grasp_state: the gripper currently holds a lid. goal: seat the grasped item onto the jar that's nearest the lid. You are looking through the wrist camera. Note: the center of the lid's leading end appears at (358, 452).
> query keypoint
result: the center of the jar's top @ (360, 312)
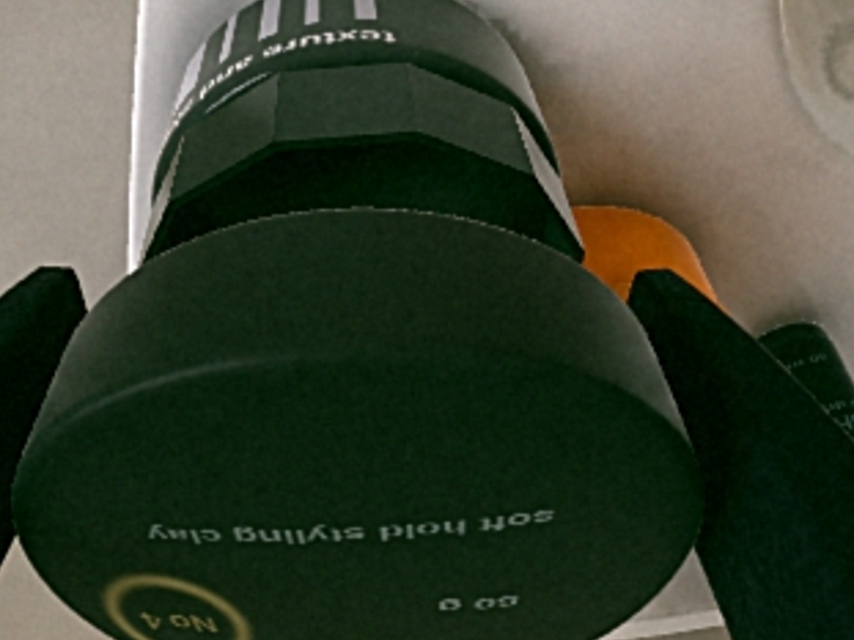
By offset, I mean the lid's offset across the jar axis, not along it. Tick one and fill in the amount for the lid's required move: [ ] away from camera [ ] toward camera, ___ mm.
Away from camera, 3.2 mm
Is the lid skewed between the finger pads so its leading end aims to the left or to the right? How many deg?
0°
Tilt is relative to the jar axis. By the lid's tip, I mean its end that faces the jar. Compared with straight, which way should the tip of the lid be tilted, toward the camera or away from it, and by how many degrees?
Toward the camera, 8°
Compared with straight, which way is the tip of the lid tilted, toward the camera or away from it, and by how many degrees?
Away from the camera, 8°
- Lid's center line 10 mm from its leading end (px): (357, 519)
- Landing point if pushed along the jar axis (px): (354, 298)
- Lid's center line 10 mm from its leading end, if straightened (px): (359, 525)
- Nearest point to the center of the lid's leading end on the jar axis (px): (365, 464)
